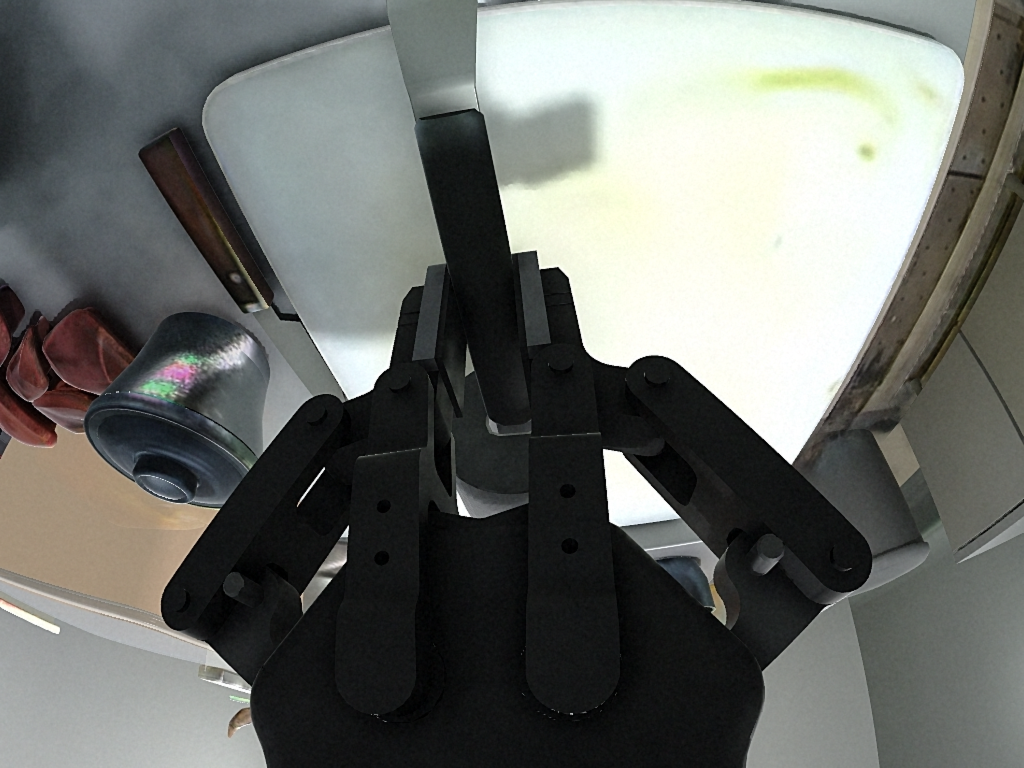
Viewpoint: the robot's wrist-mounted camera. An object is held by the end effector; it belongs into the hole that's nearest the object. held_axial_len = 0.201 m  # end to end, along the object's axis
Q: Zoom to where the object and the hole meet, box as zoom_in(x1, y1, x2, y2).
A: zoom_in(420, 270, 720, 570)
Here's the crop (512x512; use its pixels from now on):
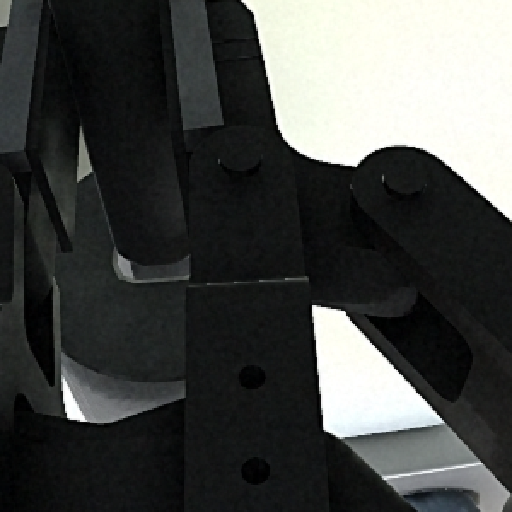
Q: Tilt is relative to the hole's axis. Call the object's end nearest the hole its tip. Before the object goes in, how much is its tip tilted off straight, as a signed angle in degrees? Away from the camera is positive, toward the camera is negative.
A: -4°
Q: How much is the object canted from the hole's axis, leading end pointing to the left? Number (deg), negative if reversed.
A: -1
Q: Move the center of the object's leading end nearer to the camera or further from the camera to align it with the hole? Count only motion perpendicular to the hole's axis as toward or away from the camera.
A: Further
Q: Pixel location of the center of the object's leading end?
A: (160, 251)
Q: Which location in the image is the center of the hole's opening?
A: (160, 254)
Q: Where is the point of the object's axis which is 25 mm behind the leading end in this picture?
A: (140, 163)
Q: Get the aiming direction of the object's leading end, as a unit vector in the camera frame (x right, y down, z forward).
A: [0.14, 0.67, 0.73]
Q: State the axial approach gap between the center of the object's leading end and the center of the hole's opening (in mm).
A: 13.2
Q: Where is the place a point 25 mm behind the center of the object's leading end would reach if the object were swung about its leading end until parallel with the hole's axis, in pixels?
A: (143, 170)
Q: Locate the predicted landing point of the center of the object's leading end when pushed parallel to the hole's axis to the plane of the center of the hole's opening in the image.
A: (167, 286)
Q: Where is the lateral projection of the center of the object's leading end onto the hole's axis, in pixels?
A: (153, 218)
